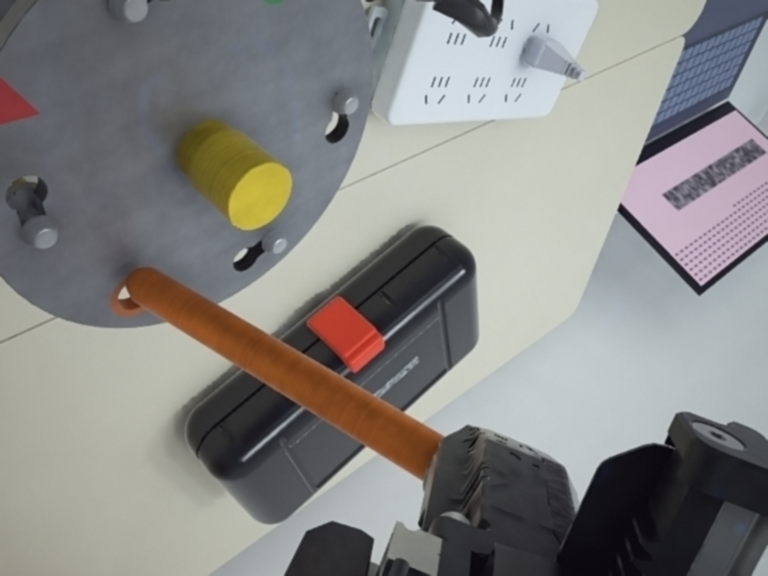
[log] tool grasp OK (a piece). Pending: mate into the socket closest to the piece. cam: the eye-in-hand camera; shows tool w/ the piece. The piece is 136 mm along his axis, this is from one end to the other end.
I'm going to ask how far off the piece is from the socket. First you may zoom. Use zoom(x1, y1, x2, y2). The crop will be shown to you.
zoom(70, 200, 250, 380)
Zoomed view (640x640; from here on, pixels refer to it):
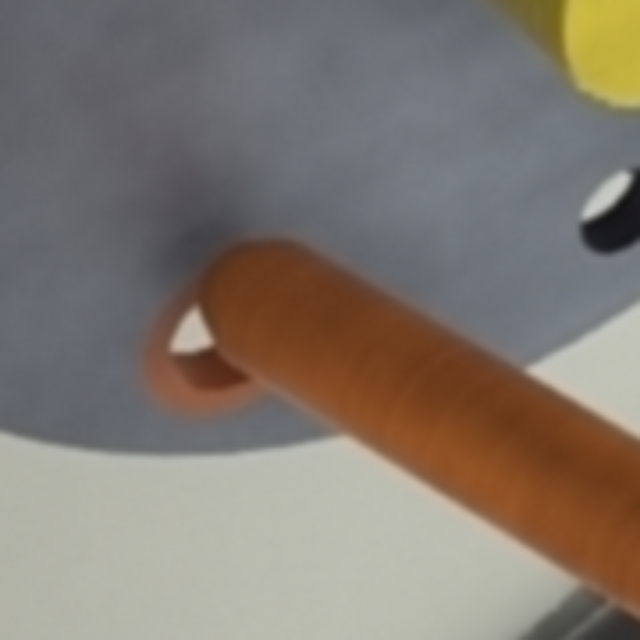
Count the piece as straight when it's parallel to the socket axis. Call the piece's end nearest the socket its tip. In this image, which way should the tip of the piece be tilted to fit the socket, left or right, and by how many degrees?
Right, 12.7 degrees
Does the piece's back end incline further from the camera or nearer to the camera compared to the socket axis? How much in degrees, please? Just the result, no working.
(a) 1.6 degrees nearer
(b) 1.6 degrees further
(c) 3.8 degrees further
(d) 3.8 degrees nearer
a
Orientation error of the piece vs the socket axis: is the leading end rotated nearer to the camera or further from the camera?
Further
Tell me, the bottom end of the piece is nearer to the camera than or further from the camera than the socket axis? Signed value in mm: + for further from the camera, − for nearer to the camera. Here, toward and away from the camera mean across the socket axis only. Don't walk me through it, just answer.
-10
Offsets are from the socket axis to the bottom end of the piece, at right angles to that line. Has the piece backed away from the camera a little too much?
No
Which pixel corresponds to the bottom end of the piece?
(237, 284)
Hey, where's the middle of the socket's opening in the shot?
(236, 333)
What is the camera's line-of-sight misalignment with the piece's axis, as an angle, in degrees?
47.6 degrees
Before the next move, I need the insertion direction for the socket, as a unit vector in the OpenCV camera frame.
[-0.67, -0.57, 0.48]
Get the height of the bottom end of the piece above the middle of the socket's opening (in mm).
4 mm
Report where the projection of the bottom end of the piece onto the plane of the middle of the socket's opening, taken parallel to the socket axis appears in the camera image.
(211, 256)
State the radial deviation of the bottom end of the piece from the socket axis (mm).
10 mm
